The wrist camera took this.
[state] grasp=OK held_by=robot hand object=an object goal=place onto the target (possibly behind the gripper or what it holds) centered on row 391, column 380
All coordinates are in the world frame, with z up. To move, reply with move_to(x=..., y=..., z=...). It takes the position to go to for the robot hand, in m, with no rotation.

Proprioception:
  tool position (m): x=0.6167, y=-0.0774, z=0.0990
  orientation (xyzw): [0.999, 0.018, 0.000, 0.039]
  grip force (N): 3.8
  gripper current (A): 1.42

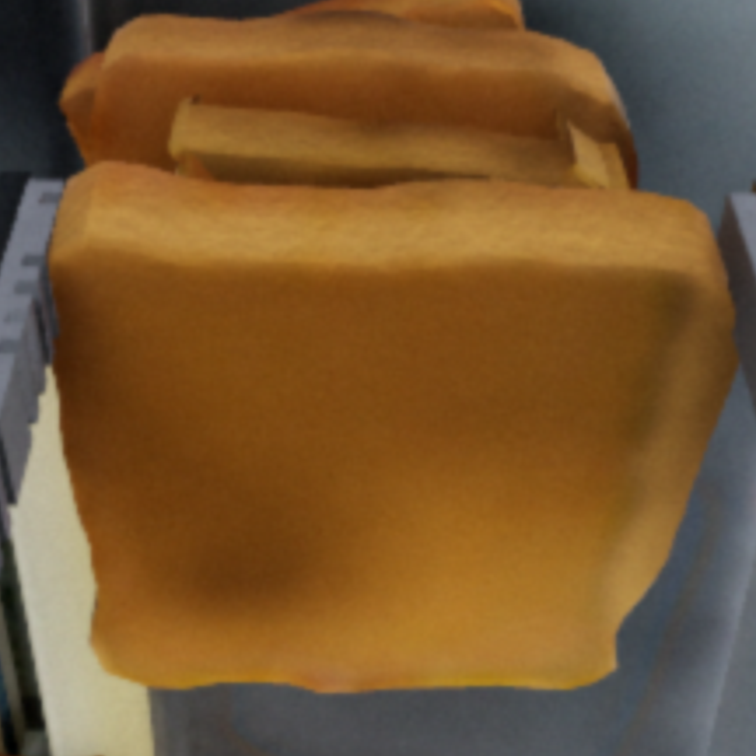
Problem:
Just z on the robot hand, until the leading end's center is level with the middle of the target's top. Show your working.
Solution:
Now at x=0.6167, y=-0.0774, z=0.0990
Move by x=0.0000, y=0.0000, z=-0.0109
x: 0.6167 + 0.0000 = 0.6167
y: -0.0774 + 0.0000 = -0.0774
z: 0.0990 - 0.0109 = 0.0881
So: move_to(x=0.6167, y=-0.0774, z=0.0881)
